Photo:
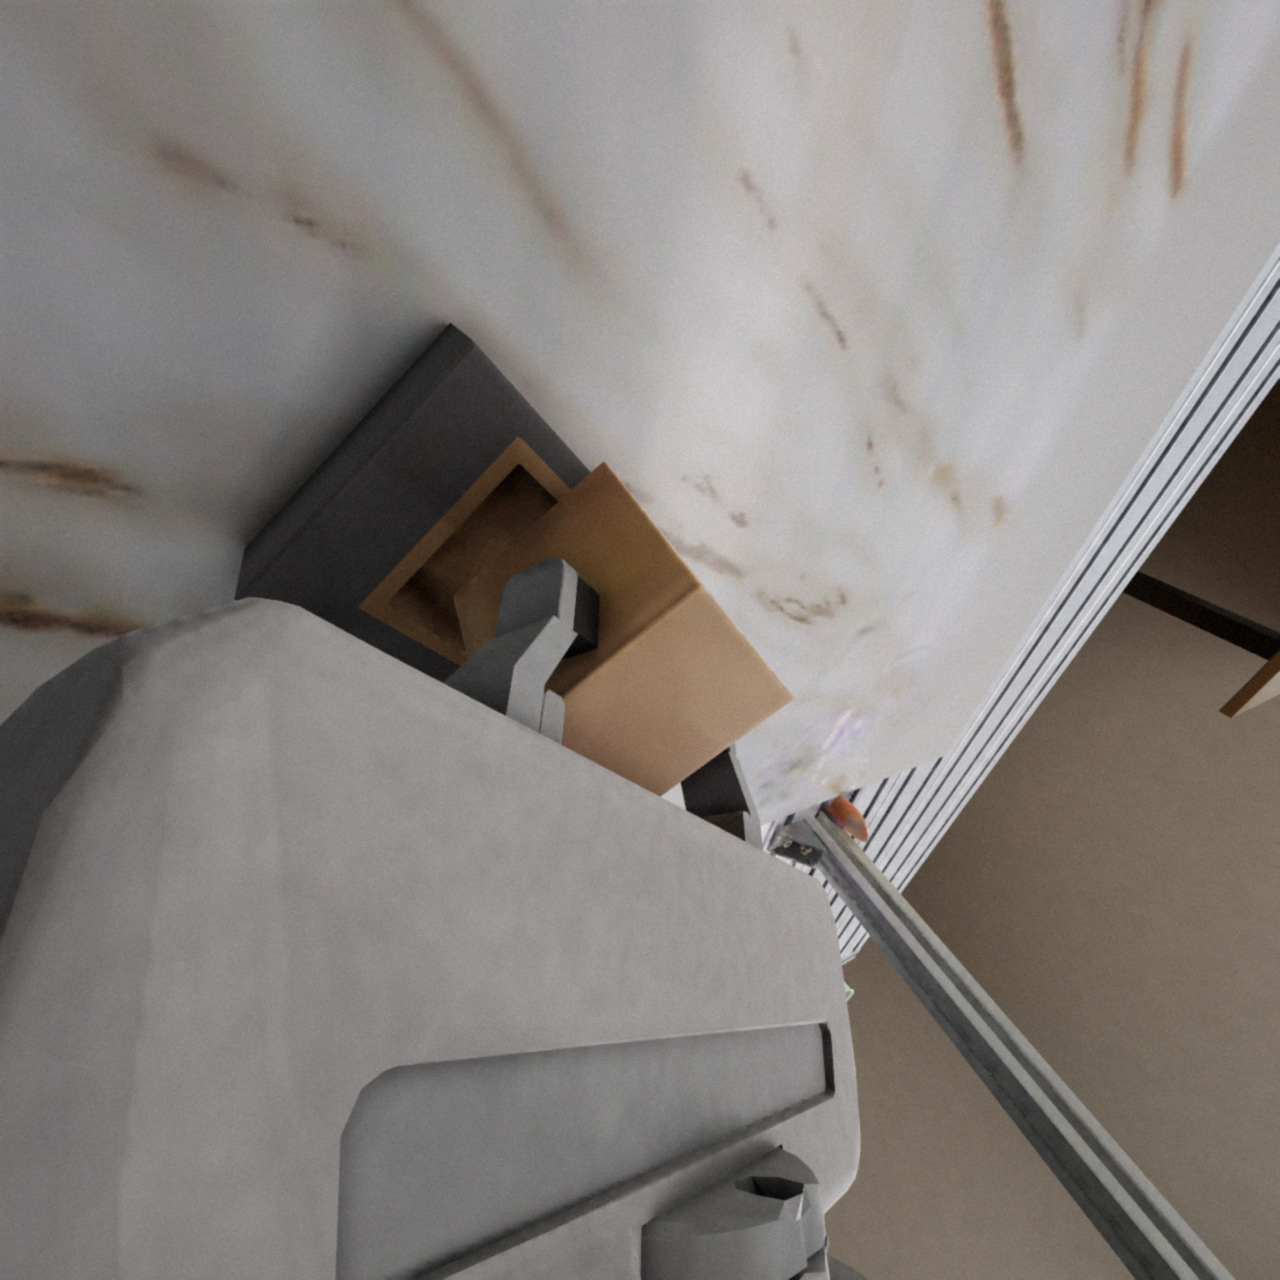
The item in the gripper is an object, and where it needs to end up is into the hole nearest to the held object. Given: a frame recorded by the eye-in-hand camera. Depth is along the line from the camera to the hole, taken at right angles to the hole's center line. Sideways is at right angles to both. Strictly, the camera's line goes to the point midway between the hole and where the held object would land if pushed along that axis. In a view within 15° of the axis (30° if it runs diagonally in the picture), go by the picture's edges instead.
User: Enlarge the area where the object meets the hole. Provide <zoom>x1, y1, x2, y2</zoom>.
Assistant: <zoom>430, 200, 960, 730</zoom>
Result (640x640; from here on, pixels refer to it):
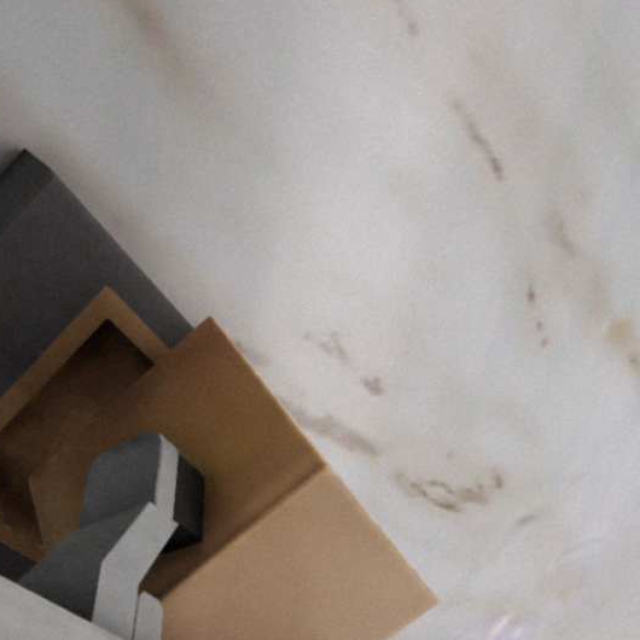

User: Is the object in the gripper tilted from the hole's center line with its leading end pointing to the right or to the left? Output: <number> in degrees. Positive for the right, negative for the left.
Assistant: +5

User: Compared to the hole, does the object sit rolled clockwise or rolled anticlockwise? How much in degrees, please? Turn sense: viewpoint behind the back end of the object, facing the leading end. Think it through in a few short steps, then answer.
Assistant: Across its leading end, its midline runs from (108, 536) to (275, 395)
Matched to the hole, that would run from (109, 537) to (274, 394)
So it's rolled about 1° clockwise
=> 1° clockwise

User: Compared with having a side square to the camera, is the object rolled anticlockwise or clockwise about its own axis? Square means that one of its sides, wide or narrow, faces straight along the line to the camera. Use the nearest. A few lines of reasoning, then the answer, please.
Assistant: Across its leading end, its midline runs from (108, 536) to (275, 395)
Square to the camera, that would run from (89, 518) to (288, 417)
So it's rolled about 16° anticlockwise
=> anticlockwise

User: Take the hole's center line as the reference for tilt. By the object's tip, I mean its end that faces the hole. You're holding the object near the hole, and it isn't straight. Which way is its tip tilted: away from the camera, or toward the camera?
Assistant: toward

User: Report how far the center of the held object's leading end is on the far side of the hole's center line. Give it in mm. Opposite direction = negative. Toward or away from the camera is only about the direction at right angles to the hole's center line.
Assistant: -1.0

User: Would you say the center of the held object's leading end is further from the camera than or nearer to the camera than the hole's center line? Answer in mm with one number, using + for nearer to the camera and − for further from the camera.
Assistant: +1.0
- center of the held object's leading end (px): (189, 467)
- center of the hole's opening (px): (109, 469)
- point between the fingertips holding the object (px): (252, 543)
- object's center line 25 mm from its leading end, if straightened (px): (226, 518)
